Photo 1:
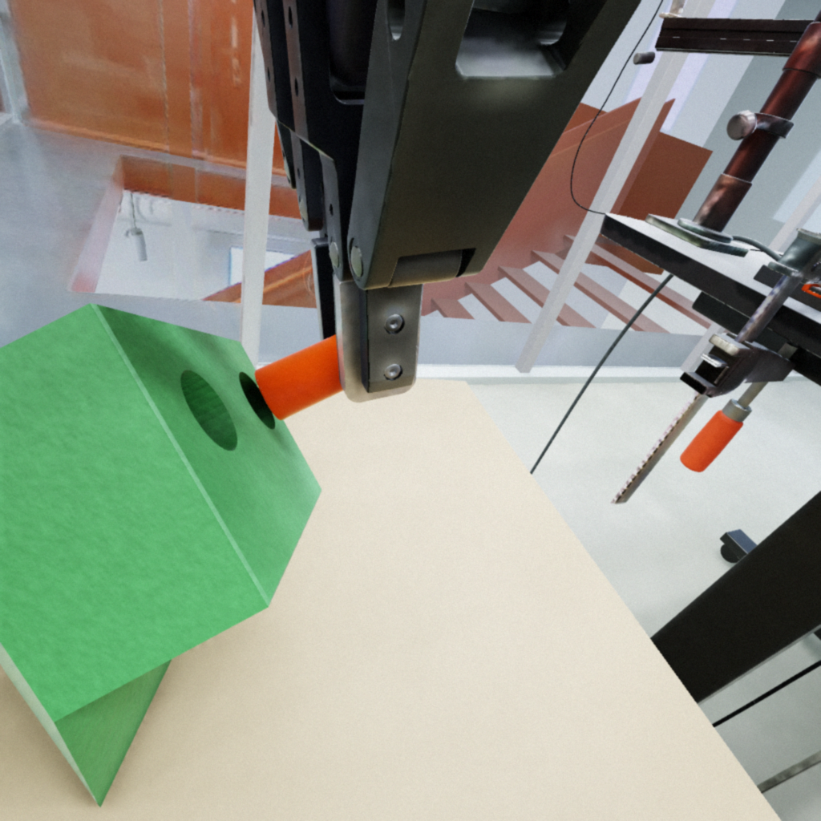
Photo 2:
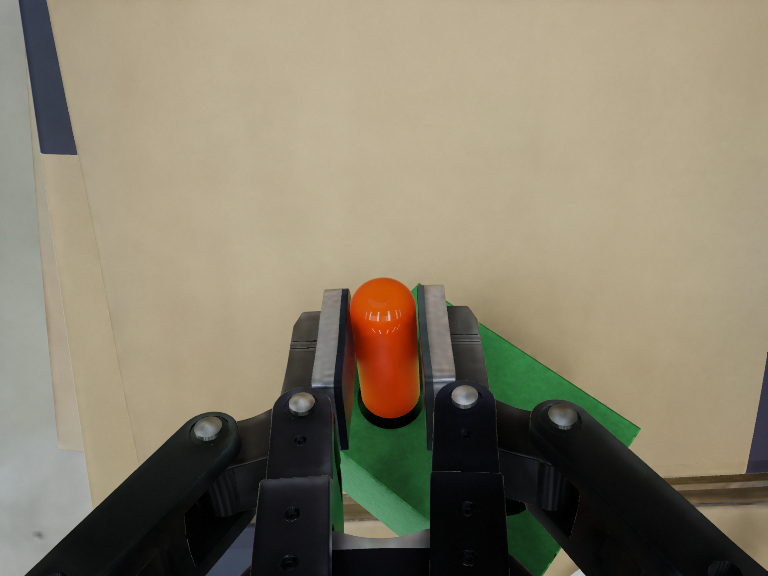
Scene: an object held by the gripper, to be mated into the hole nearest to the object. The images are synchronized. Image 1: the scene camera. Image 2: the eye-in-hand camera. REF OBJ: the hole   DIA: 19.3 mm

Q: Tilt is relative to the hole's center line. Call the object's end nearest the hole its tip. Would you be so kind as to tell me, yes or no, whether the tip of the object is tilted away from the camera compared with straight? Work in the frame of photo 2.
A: No

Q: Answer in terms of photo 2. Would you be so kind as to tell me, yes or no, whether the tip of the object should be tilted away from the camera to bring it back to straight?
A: Yes
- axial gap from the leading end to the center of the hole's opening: 3.2 mm
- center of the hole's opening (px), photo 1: (257, 400)
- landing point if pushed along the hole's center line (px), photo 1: (258, 401)
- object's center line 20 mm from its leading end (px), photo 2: (387, 356)
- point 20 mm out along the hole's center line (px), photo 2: (389, 366)
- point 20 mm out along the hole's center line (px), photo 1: (317, 369)
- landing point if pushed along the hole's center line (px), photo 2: (390, 397)
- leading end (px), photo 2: (390, 392)

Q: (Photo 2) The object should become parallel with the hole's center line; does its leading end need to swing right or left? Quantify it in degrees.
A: 1.2° left
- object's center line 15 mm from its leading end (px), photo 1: (313, 374)
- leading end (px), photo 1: (267, 396)
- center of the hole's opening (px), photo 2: (390, 397)

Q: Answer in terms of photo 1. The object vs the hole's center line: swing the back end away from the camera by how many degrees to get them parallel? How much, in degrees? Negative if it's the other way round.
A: -3.3

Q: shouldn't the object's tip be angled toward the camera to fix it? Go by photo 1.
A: no
